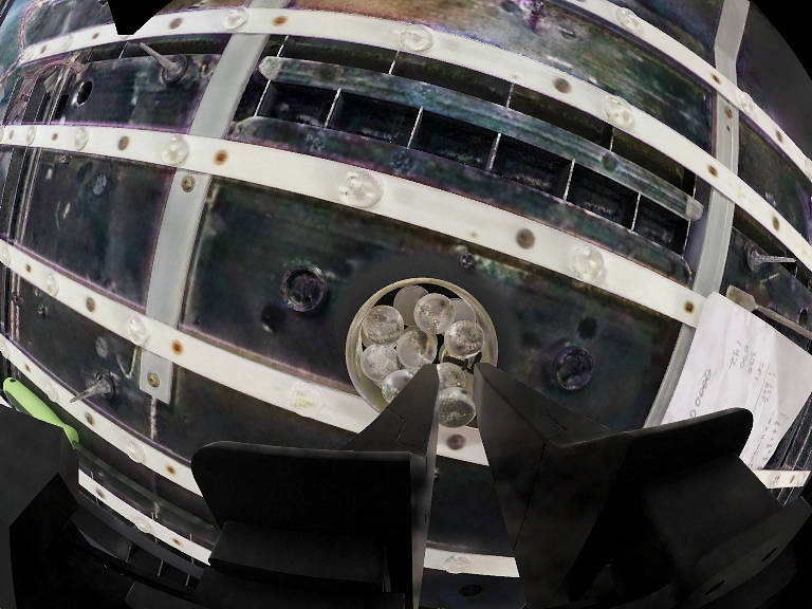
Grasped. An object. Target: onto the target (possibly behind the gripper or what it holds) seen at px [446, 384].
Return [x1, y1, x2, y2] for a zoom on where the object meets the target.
[390, 350, 500, 460]
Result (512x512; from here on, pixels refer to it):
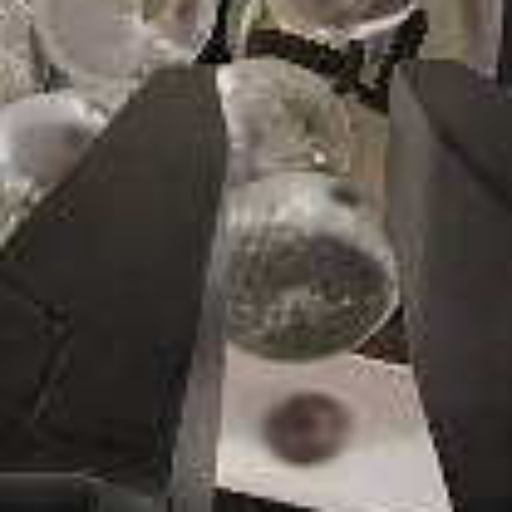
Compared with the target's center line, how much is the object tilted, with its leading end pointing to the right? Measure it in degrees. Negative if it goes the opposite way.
4
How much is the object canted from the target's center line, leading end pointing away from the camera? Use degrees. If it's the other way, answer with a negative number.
-10
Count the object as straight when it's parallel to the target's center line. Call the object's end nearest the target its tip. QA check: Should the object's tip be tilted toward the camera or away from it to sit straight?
The tip should be tilted 10° away from the camera.
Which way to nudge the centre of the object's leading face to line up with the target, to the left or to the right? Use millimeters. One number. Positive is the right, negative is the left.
-0.4
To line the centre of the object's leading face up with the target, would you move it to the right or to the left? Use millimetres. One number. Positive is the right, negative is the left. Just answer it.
-0.4
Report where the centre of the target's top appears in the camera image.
(262, 159)
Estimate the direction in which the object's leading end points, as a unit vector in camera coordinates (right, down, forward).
[0.03, -0.30, 0.95]
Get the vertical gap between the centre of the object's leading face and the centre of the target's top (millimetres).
21.8
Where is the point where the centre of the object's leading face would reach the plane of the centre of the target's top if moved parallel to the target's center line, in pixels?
(267, 161)
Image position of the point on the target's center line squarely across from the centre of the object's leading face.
(289, 261)
